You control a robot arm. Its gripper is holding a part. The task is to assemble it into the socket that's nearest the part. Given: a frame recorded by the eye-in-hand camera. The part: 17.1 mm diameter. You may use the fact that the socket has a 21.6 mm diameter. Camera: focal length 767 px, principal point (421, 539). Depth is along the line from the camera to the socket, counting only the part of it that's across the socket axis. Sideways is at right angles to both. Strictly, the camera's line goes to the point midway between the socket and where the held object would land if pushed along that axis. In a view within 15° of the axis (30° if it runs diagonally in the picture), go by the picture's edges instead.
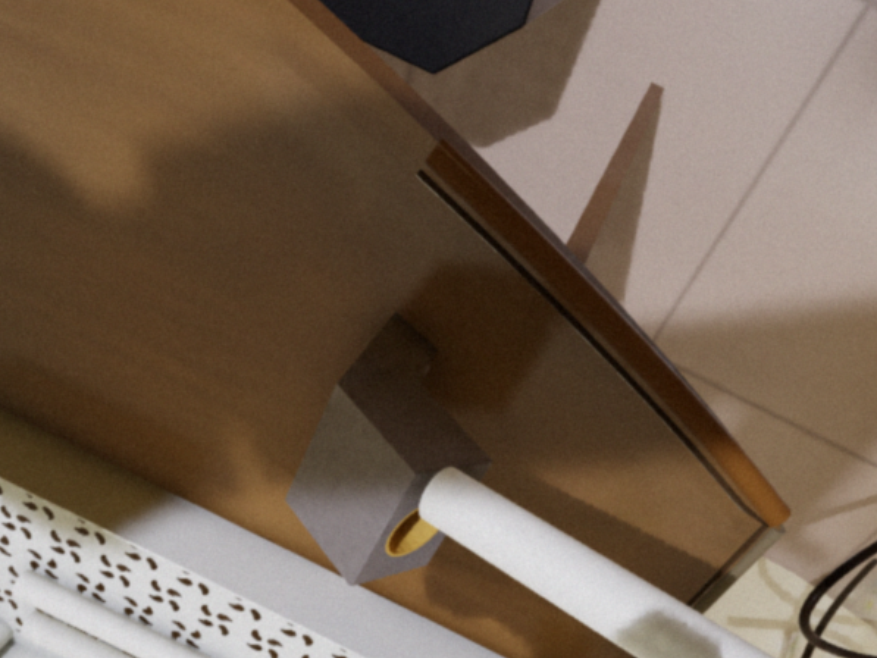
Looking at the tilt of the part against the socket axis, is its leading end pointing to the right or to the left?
left

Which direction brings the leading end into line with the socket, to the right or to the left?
left

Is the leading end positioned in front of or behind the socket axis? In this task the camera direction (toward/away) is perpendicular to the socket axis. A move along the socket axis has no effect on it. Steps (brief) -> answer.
Leading end at (439, 493), socket at (417, 529)
Gap along the axis ≈ 3.8 mm
Pushed straight in, it lands at (431, 484)
Its miss has a component of 25.0 px toward the viewer
Scale that way ≈ 1.46 px/mm
Offset = 25.0 / 1.46 = 17.1 mm
So: in front

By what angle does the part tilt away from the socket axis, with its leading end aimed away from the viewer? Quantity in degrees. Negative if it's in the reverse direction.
3
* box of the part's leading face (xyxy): [418, 466, 458, 520]
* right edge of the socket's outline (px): (444, 506)
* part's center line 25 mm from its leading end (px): (509, 537)
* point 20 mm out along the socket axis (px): (456, 576)
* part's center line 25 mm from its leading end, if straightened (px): (493, 556)
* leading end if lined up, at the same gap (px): (424, 538)
